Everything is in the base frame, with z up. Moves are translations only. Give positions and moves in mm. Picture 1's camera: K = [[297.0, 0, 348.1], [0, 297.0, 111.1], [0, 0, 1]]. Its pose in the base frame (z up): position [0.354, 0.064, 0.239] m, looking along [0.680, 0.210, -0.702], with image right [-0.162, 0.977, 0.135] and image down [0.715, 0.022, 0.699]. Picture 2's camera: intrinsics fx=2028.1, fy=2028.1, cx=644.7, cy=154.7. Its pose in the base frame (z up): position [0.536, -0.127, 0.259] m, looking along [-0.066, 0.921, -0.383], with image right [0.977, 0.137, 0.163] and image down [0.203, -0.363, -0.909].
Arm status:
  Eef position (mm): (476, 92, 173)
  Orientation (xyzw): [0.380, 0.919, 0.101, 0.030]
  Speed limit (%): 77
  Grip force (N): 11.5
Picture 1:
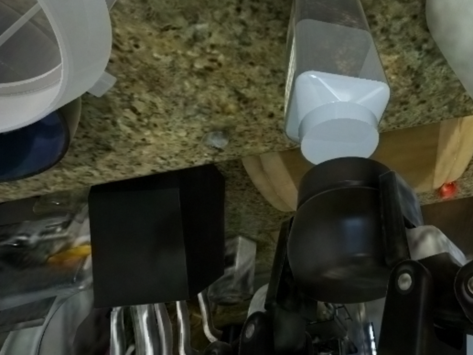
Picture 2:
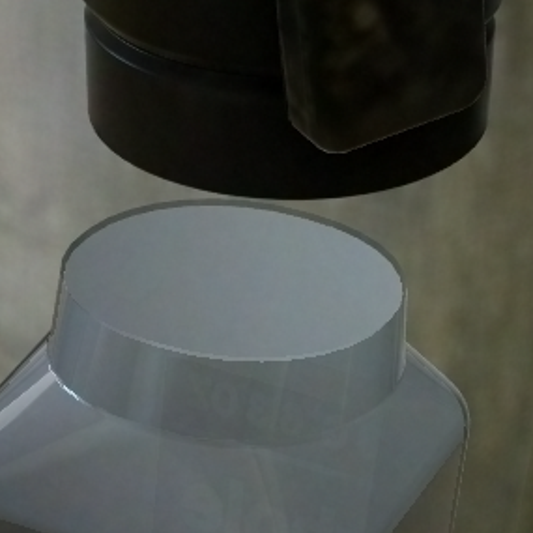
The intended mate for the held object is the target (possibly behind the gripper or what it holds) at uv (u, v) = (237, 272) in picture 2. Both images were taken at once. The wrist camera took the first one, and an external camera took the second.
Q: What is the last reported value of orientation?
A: [0.380, 0.919, 0.101, 0.030]

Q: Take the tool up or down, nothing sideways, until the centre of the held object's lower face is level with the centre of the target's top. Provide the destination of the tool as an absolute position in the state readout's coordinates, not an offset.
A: (476, 92, 151)

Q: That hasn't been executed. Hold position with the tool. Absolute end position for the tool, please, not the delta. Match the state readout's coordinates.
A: (476, 92, 173)
